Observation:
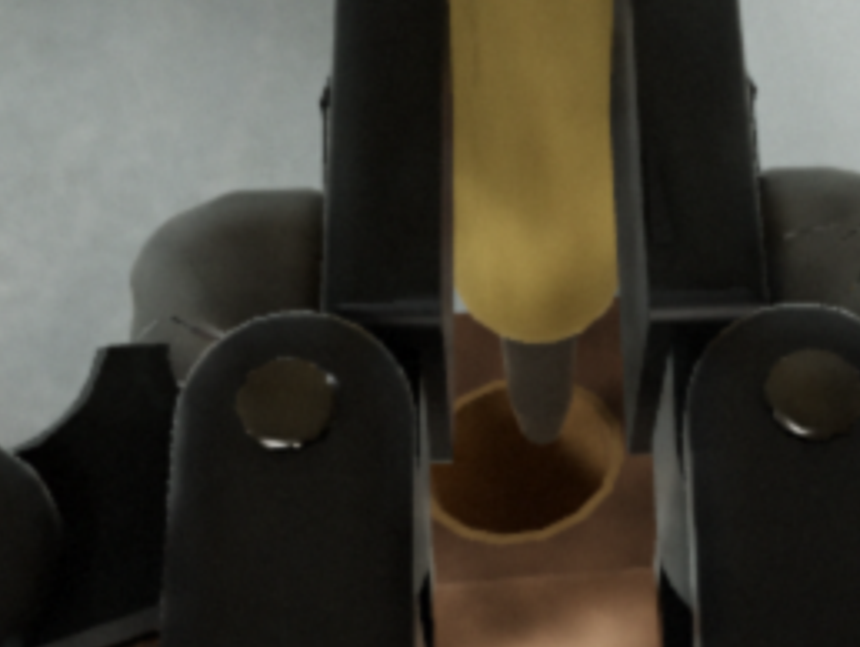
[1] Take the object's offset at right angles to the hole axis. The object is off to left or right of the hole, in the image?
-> Right
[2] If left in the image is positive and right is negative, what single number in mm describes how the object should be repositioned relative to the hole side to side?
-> +2.7 mm
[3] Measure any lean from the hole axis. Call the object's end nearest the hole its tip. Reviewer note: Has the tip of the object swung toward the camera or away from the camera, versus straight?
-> The tip has swung 2° away from the camera.
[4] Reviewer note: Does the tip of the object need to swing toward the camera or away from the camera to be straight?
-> The tip needs to swing 2° toward the camera.
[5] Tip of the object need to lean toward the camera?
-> Yes
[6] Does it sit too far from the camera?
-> Yes.
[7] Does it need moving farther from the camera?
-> No.
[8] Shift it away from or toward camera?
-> Toward
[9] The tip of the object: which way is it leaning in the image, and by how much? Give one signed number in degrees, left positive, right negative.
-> 8°
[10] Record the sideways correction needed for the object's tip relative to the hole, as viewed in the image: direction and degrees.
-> Right, 8°
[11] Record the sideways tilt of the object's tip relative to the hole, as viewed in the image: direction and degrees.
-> Left, 8°
